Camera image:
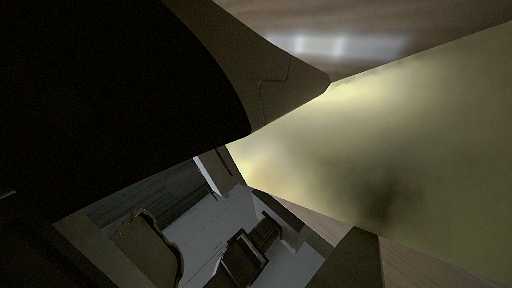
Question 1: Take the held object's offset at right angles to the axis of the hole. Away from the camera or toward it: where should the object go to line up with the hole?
Away from it
